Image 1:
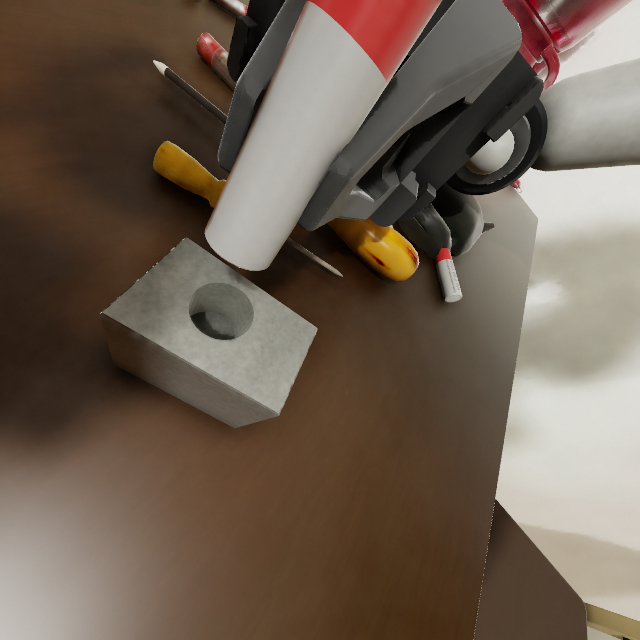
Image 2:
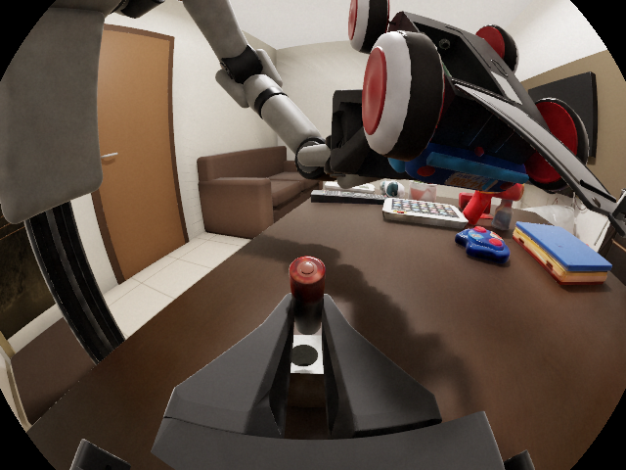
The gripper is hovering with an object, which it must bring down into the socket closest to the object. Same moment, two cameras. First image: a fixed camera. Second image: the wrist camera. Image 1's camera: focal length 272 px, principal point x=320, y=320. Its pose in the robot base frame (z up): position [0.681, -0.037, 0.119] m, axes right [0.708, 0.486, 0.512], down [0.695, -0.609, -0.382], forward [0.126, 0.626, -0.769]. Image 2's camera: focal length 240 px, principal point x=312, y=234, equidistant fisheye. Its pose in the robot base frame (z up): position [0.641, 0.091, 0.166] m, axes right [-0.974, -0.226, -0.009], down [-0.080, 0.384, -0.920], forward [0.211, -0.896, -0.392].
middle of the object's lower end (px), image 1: x=238, y=248
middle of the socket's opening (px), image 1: x=223, y=310
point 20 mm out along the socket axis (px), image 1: x=243, y=274
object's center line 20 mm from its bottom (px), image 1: x=288, y=157
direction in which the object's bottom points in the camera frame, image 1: [-0.58, 0.63, 0.52]
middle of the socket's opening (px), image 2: x=303, y=355
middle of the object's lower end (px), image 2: x=308, y=323
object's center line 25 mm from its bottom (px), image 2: x=307, y=301
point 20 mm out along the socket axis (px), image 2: x=302, y=333
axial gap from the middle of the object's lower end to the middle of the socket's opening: 27 mm
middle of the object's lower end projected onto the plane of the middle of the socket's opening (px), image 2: x=309, y=354
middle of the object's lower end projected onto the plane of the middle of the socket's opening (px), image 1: x=211, y=304

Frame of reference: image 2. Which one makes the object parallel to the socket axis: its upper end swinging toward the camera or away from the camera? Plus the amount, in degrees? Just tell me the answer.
21.0 degrees away

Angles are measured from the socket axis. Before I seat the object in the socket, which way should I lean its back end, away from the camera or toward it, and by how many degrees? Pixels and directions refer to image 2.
Away from the camera, by 21.0 degrees.

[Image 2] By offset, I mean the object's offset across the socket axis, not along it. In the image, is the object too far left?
No

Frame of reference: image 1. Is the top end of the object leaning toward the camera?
No

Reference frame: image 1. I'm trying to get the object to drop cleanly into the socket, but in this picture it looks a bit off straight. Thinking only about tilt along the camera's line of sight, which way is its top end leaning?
Away from the camera

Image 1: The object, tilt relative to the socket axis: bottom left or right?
left

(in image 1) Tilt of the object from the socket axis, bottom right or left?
left
